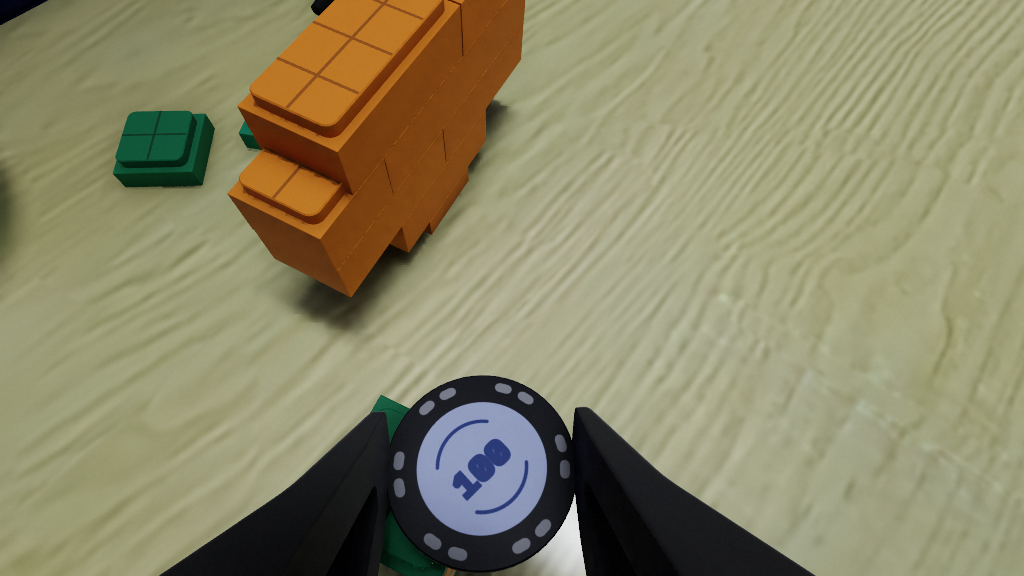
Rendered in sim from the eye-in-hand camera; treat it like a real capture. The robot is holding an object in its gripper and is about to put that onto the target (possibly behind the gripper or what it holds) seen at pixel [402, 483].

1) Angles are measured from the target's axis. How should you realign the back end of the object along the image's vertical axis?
Tilt it down
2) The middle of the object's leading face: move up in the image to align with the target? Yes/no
No
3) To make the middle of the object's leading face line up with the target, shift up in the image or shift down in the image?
Down
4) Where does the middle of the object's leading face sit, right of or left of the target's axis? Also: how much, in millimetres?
Right, 17.2 mm
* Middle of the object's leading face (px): [481, 468]
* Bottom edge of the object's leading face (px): [479, 573]
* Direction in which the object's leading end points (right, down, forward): [-0.04, 0.50, 0.86]
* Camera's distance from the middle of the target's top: 13.0 cm
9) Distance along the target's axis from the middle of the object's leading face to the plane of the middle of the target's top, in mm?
Unclear from nearly end-on: roughly 0 to 12 mm. A side view would settle it.
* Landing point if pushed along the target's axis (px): [482, 471]
